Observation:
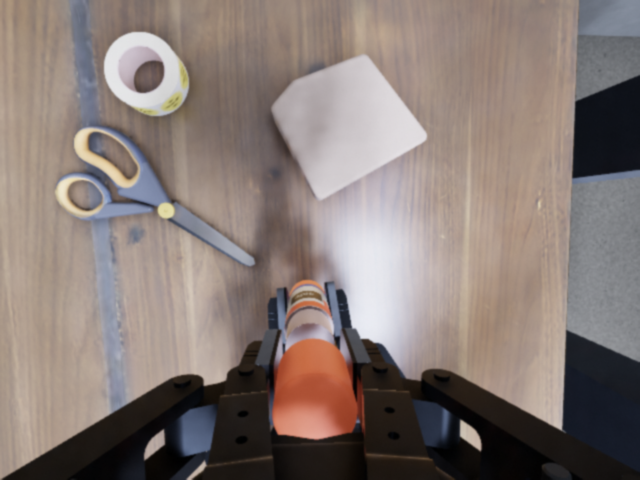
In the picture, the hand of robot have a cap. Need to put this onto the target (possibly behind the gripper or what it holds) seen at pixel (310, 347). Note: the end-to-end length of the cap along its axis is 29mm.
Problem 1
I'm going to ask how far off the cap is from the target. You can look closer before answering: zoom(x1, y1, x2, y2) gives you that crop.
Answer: zoom(230, 270, 380, 420)
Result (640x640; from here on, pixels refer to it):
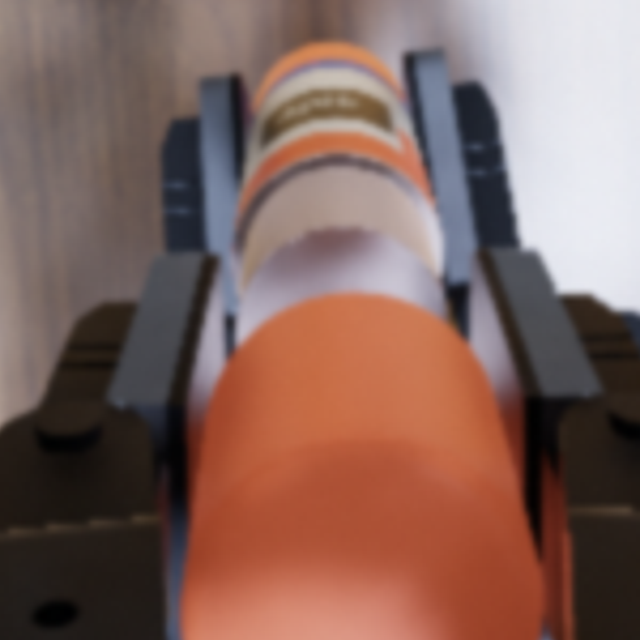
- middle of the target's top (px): [342, 331]
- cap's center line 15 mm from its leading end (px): [357, 520]
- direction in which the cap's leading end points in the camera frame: [-0.05, -0.08, 1.00]
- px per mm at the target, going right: 9.0
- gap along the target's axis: 2.8 cm
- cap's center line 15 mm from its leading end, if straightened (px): [357, 519]
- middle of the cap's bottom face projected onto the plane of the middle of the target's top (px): [345, 315]
